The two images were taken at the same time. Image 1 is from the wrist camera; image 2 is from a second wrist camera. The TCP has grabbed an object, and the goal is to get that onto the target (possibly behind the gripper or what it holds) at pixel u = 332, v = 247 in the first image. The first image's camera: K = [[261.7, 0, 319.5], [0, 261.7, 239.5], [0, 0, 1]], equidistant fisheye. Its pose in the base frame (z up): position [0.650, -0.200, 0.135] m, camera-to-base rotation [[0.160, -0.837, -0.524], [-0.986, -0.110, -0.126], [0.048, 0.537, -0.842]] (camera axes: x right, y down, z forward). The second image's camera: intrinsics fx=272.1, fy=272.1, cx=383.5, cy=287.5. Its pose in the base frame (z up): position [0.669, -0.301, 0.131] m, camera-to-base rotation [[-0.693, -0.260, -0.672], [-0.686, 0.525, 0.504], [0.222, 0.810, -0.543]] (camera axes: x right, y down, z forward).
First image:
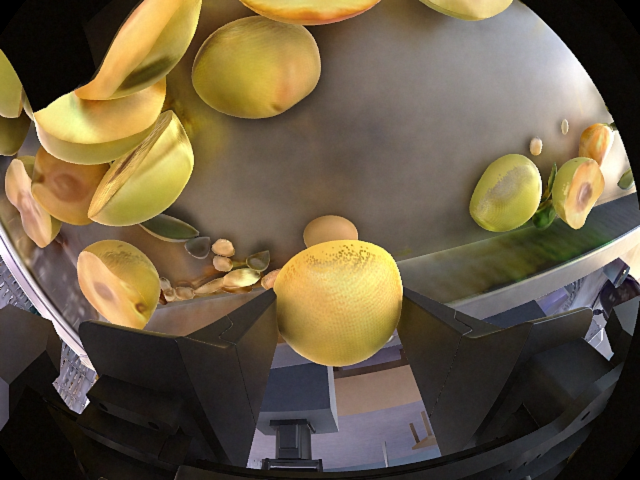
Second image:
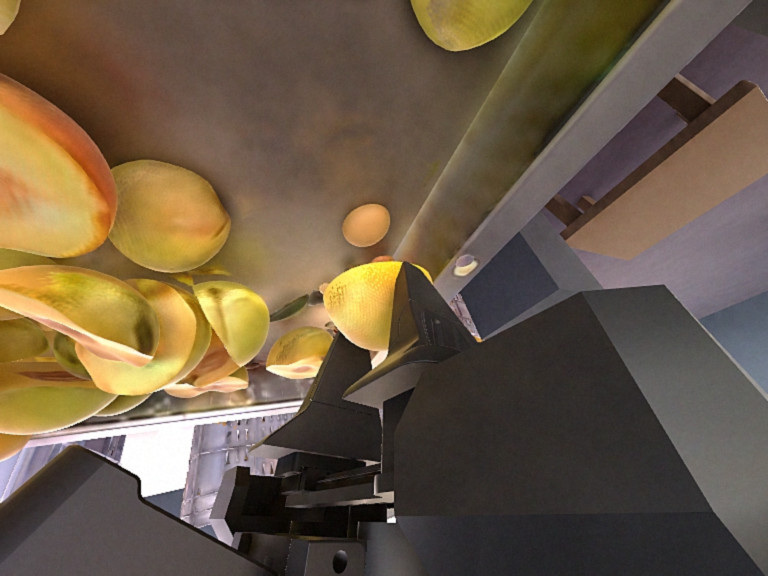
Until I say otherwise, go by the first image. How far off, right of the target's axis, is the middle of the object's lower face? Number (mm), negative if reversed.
-0.1
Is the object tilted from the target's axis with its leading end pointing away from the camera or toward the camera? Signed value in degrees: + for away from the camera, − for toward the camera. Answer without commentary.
-3
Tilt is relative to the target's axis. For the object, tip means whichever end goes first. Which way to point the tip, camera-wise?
Away from the camera.
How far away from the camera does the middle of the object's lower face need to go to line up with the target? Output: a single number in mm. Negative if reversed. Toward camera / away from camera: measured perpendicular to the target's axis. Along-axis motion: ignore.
+2.4
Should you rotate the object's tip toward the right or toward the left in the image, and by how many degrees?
Toward the left, 3°
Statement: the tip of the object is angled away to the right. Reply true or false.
true
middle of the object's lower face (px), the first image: [340, 296]
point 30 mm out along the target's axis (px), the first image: [338, 283]
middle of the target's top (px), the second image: [369, 237]
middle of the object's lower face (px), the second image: [380, 292]
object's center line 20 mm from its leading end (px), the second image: [389, 326]
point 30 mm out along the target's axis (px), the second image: [379, 275]
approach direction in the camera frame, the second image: [-0.22, -0.81, 0.54]
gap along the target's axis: 41.6 mm
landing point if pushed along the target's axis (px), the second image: [365, 237]
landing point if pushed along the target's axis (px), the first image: [332, 244]
